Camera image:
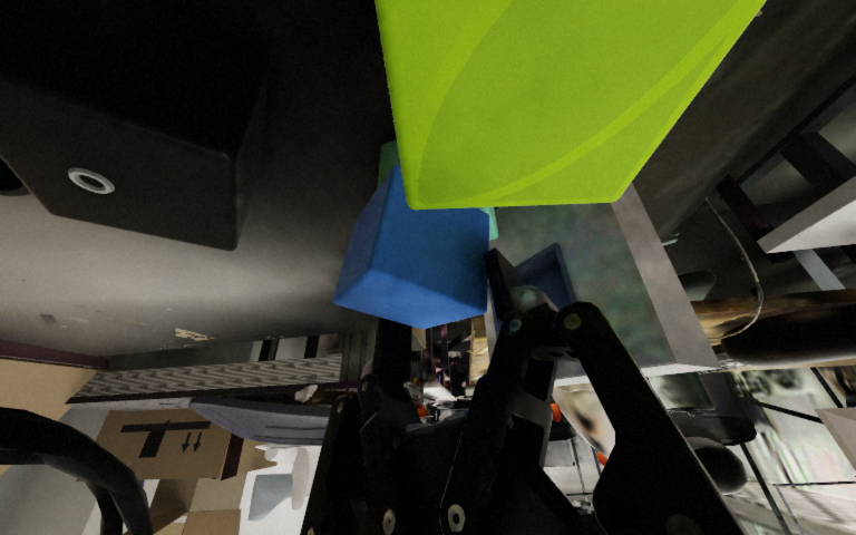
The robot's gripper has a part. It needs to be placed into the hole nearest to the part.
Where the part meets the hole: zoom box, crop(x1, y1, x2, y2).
crop(270, 100, 670, 500)
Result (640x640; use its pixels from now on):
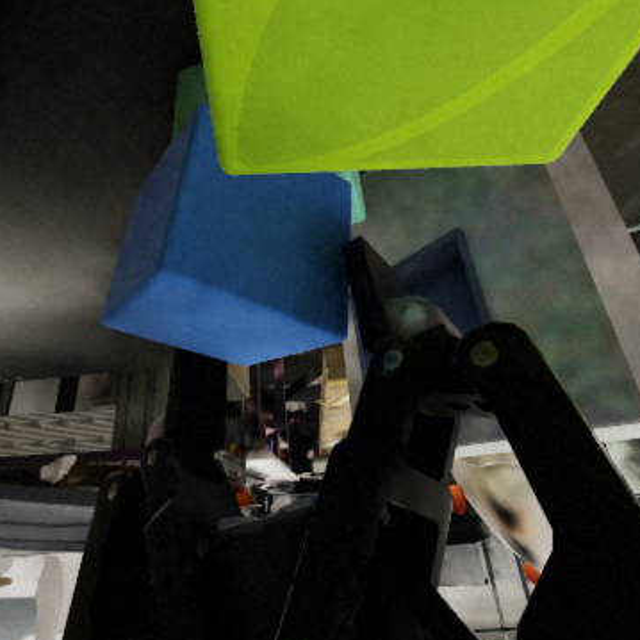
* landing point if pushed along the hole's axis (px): [420, 308]
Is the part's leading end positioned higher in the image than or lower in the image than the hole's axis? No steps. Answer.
higher
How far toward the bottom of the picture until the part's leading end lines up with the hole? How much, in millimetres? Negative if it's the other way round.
11
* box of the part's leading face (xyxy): [244, 180, 357, 368]
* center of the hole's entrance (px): [412, 333]
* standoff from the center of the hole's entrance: 60 mm
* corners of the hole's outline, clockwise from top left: [355, 295], [458, 235], [501, 390], [372, 420]
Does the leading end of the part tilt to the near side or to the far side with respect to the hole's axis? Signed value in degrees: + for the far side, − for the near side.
0.8
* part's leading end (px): [297, 281]
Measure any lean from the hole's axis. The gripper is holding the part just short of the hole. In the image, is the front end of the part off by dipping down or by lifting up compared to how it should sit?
down
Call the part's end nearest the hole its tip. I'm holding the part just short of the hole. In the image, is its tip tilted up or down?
Down
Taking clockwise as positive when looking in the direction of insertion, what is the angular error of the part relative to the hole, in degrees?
6.3°
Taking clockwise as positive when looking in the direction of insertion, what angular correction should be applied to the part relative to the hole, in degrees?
-6.3°
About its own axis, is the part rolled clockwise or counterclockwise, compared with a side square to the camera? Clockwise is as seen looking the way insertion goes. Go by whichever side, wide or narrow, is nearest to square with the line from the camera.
counterclockwise
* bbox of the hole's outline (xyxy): [355, 235, 501, 420]
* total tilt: 7.9 degrees
